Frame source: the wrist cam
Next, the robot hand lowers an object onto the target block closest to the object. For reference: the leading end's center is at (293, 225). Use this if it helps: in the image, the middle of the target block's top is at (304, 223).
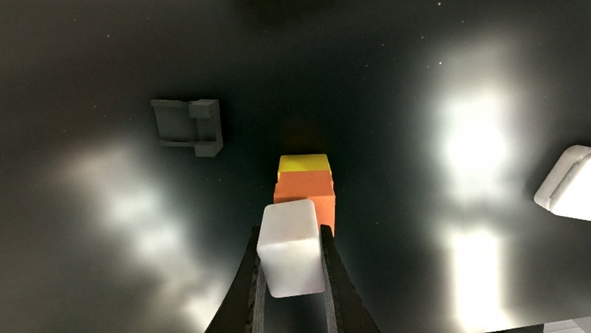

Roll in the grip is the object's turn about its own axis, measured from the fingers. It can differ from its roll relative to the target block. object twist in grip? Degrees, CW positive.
-9°
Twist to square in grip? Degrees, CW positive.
+9°
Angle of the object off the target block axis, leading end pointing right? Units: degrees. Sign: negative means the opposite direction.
-1
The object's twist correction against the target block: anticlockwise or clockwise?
The twist correction is clockwise.
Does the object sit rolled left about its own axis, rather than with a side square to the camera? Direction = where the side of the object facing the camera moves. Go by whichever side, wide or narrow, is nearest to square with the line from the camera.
Yes
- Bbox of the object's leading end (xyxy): [263, 197, 321, 251]
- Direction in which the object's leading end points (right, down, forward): [0.00, -0.41, 0.91]
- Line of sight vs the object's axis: 38°
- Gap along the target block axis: 2.4 mm
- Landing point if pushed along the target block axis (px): (293, 222)
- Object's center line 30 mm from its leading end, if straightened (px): (292, 268)
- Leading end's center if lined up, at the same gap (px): (305, 225)
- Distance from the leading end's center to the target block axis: 6.4 mm
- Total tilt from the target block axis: 1°
